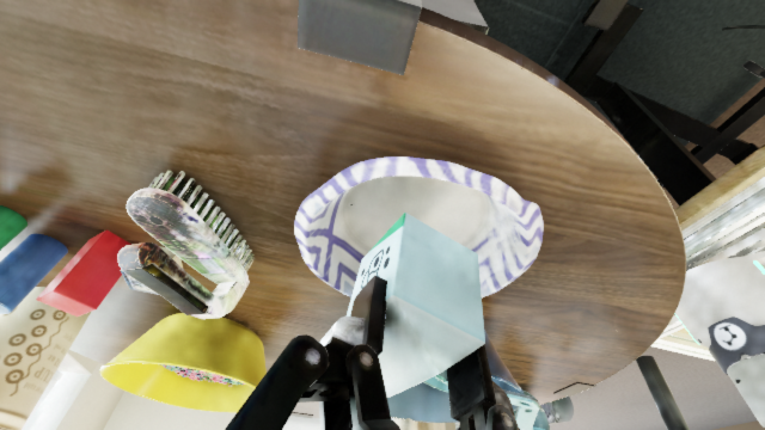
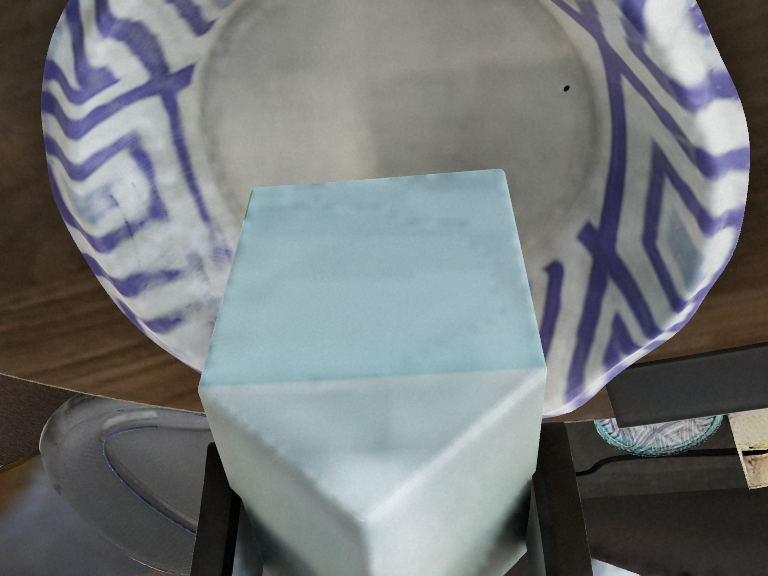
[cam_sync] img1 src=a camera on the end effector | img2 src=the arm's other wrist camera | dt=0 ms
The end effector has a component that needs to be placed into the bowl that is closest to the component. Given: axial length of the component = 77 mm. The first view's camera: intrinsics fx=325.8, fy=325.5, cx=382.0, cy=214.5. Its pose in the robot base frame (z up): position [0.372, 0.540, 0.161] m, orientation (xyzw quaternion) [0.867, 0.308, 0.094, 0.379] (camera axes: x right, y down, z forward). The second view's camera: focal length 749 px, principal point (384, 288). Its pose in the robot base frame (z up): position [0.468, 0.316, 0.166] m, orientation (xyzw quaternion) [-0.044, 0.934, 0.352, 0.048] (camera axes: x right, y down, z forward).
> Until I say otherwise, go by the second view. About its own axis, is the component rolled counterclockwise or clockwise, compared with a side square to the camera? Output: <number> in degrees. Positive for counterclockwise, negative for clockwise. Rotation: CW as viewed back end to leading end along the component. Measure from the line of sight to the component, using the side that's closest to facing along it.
5
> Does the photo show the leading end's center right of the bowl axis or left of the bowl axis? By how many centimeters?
0.4 cm right
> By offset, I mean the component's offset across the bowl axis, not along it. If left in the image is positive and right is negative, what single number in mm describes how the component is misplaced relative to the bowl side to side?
-4 mm
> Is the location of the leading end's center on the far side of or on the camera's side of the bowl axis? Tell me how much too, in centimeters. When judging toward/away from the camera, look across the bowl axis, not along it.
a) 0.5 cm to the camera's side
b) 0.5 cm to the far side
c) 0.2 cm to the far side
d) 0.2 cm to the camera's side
b
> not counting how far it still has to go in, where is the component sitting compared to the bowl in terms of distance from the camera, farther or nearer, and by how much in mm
farther, 5 mm
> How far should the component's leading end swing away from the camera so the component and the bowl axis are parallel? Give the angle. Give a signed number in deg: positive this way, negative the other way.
-1
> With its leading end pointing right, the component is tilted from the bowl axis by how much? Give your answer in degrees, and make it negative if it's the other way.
-6
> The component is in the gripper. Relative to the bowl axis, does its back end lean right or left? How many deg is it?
6 degrees right
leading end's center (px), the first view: (417, 255)
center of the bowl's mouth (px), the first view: (414, 255)
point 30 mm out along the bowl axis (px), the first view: (414, 298)
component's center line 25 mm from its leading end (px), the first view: (413, 290)
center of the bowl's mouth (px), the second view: (376, 237)
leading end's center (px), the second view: (387, 274)
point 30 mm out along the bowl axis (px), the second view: (356, 332)
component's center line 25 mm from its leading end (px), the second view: (386, 356)
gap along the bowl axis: 0.5 cm
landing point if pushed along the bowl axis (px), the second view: (390, 259)
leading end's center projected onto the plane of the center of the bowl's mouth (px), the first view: (417, 248)
